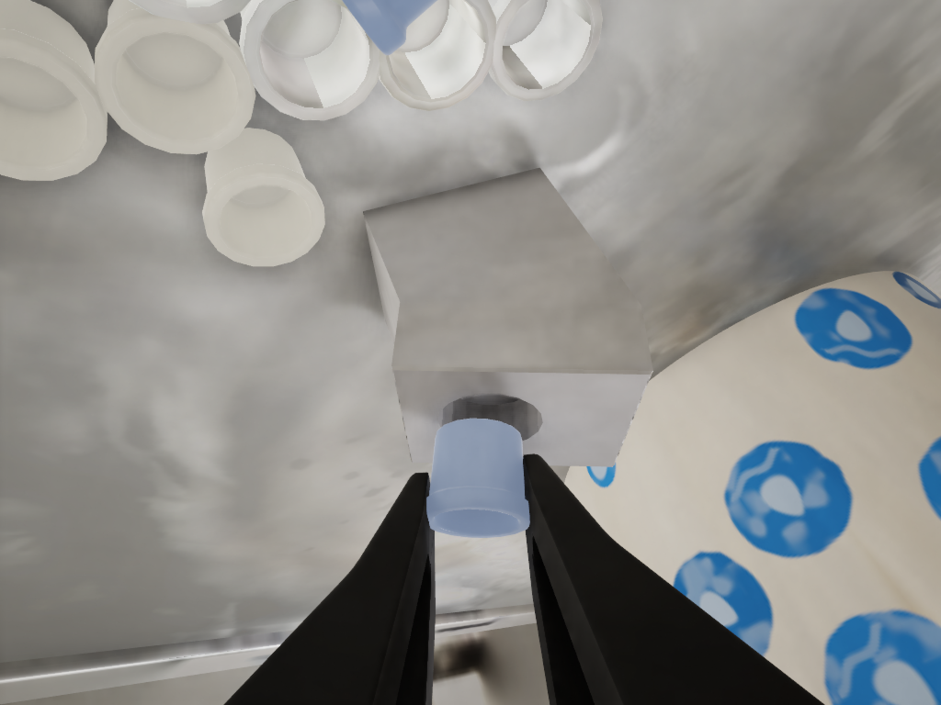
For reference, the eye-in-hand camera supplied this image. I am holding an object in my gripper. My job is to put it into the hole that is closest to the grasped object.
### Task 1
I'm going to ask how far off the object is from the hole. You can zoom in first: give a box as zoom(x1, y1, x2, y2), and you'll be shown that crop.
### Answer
zoom(360, 360, 570, 570)
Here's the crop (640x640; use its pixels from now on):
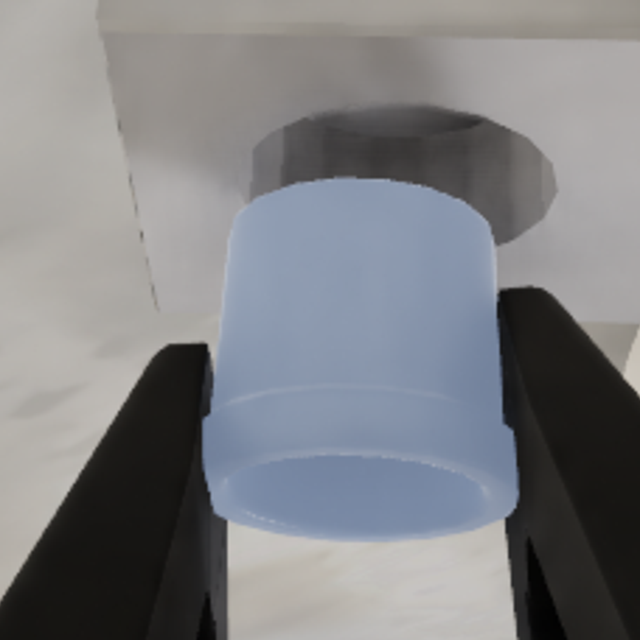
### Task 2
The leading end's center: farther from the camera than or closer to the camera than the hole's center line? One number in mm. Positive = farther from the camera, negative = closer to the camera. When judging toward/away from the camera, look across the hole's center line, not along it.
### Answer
-0.1
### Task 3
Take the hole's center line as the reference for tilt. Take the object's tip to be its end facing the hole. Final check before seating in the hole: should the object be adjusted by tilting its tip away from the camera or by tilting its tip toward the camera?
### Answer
It should be adjusted by tilting its tip 4° away from the camera.
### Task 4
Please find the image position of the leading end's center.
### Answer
(361, 232)
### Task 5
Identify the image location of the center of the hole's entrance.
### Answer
(396, 188)
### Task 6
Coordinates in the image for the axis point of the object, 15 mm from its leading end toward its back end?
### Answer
(355, 465)
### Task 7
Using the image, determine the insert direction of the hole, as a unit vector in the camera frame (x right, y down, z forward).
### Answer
[0.03, -0.81, 0.59]
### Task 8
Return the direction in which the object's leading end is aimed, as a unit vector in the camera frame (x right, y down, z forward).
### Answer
[0.03, -0.84, 0.54]
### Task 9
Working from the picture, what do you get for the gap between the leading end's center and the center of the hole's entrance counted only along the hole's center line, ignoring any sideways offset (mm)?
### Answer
3.3 mm
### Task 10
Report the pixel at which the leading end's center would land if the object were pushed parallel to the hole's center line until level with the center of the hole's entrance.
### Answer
(362, 187)
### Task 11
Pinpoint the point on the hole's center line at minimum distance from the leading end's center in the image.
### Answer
(396, 233)
